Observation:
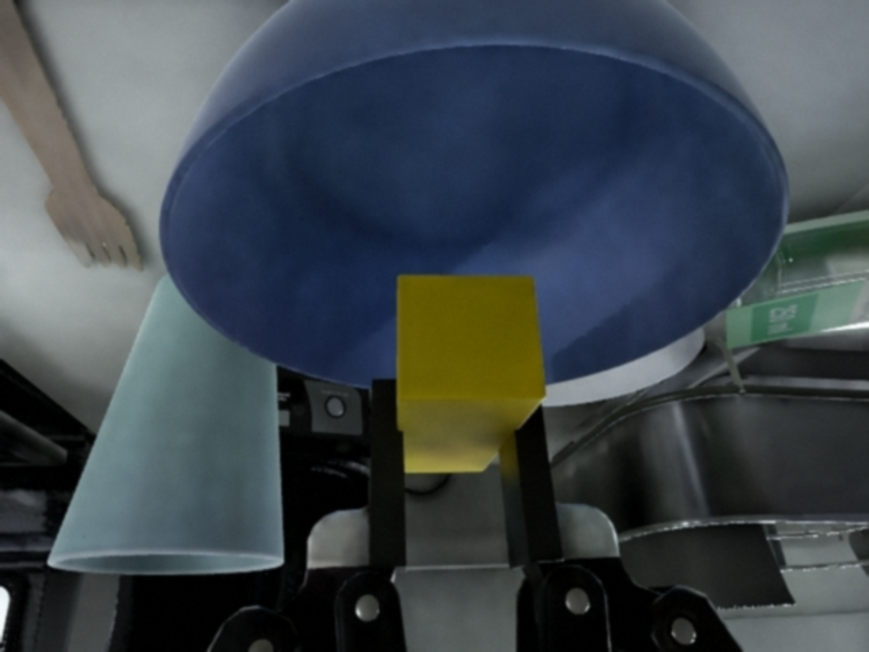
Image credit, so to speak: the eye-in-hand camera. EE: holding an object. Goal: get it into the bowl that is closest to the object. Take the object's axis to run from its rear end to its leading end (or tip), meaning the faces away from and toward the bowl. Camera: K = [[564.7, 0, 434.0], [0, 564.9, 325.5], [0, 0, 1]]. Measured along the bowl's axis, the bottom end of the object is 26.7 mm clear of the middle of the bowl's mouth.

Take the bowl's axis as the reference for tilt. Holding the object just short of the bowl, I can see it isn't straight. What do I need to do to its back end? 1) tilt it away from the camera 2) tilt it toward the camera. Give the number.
2

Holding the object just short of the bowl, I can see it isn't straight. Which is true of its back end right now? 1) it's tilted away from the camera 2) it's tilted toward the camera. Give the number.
1

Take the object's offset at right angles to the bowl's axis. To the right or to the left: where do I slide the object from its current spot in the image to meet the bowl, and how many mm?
To the right, 6 mm

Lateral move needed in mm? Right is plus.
6 mm

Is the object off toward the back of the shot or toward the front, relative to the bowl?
Toward the front

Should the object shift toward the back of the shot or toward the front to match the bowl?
Toward the back

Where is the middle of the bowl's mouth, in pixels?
[467, 291]

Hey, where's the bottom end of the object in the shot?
[449, 350]

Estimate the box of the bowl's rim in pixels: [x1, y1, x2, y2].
[168, 44, 774, 391]

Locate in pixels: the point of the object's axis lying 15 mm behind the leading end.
[451, 408]

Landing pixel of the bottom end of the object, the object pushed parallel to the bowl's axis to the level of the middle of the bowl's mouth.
[444, 262]

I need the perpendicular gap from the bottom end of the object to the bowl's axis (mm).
18
